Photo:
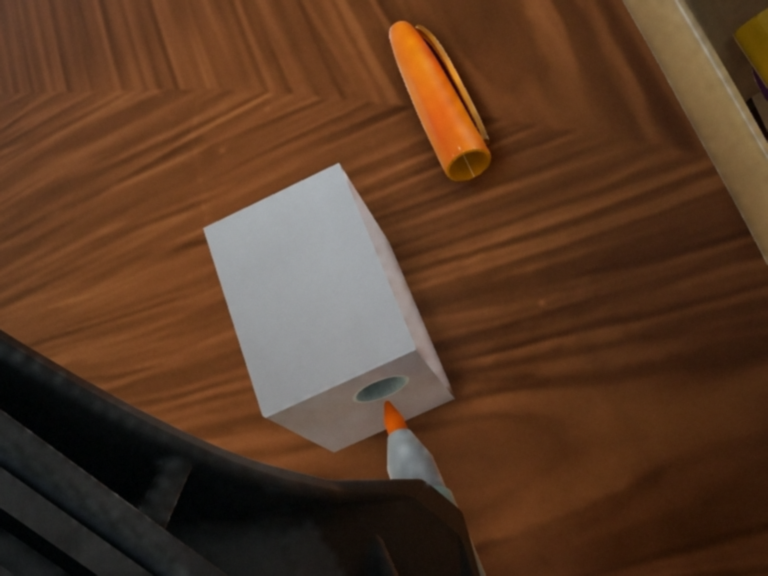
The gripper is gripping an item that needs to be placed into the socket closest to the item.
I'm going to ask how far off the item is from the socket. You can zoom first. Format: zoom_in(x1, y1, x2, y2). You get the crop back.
zoom_in(280, 310, 470, 500)
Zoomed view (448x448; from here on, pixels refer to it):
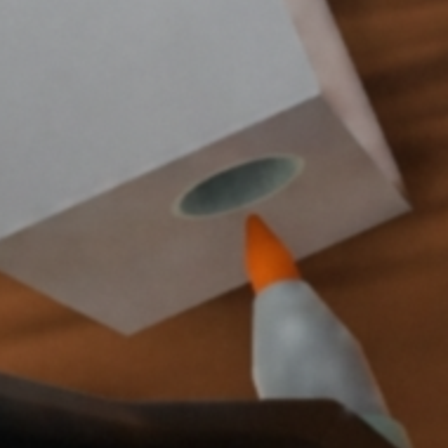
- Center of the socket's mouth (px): (238, 186)
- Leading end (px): (250, 213)
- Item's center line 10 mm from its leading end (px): (283, 302)
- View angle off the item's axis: 59°
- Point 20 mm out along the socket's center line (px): (315, 385)
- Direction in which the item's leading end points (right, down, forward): [-0.30, -0.72, 0.62]
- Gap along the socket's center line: 2 mm
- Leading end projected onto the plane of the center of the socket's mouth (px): (241, 190)
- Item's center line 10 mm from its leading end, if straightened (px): (288, 311)
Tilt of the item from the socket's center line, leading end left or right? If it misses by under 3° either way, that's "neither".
neither
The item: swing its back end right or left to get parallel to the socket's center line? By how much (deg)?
1° right
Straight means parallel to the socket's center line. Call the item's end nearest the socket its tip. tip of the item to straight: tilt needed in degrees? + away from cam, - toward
-14°
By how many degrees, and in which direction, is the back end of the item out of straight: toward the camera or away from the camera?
14°, toward the camera
